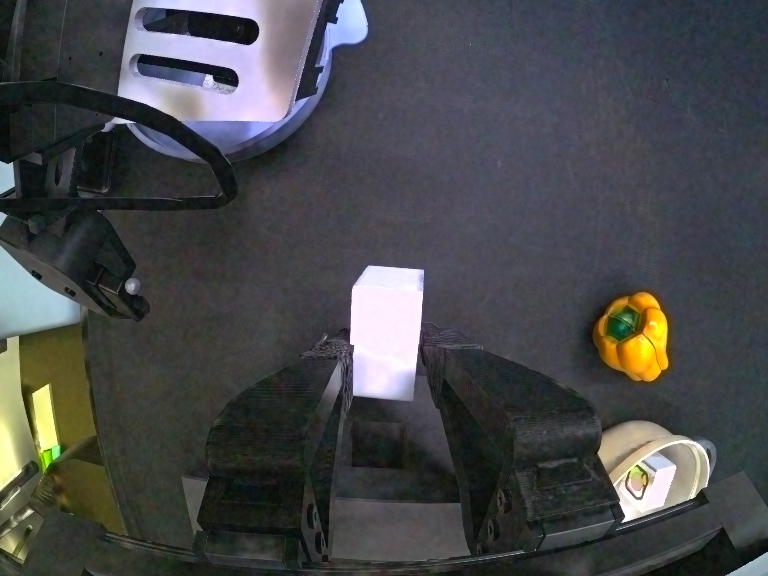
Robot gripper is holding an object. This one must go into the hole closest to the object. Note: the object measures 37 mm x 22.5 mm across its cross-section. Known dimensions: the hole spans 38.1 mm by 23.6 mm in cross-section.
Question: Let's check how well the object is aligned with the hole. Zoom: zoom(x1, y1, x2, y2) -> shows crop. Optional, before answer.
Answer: zoom(240, 270, 520, 550)
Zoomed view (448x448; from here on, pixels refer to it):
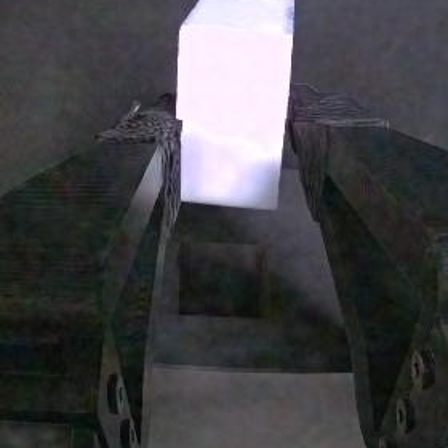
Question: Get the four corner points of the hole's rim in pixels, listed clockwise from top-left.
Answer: [179, 241], [265, 245], [273, 318], [166, 313]
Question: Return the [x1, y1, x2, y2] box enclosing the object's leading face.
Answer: [173, 135, 281, 214]
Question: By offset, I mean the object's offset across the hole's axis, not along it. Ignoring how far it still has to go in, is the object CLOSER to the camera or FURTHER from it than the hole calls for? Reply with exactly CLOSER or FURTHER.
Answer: FURTHER
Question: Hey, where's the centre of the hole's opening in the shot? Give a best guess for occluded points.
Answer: [221, 276]
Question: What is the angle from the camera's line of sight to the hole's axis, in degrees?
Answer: 61.1
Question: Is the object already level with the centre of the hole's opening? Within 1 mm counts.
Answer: no
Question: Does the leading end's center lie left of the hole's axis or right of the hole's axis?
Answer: right
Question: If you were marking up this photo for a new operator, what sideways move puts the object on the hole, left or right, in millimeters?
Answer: Left, 1.5 mm
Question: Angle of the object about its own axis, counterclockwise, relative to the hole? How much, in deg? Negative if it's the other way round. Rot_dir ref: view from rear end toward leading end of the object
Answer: -5.4
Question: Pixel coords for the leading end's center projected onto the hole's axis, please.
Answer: [226, 173]
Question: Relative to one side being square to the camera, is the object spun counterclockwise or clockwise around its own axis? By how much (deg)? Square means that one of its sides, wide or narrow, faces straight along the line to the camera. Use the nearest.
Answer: 3.9° clockwise
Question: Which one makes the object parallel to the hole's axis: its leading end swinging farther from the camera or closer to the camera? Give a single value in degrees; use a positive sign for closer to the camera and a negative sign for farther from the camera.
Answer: +7.9
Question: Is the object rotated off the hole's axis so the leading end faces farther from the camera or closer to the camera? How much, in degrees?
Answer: 7.9° farther
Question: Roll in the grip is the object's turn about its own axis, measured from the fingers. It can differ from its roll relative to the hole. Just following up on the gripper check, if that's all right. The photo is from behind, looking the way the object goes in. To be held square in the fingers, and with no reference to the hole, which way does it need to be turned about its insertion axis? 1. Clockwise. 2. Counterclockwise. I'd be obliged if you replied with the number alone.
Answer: 2
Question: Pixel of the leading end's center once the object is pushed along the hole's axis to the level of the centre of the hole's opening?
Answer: [227, 272]
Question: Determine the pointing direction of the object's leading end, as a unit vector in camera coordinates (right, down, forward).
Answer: [-0.06, 0.97, 0.25]
